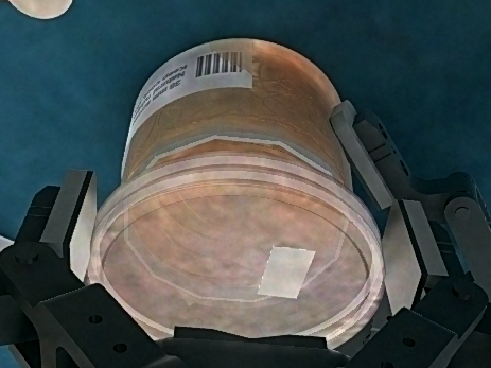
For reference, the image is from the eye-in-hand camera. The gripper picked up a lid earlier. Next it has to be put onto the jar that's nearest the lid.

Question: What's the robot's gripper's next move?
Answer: Tilt the lid's rear end 4° toward the camera, pivoting on its leading end. Move the lid 16.2 mm away from the camera. Then push it straight on.
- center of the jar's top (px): x=235, y=228
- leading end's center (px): x=236, y=261
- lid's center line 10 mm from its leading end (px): x=235, y=287
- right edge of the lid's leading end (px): x=379, y=266
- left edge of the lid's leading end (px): x=91, y=256
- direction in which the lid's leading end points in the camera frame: [0.00, -0.76, 0.66]
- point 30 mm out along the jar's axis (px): x=233, y=293
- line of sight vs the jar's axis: 43°
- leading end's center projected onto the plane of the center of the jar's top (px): x=238, y=193
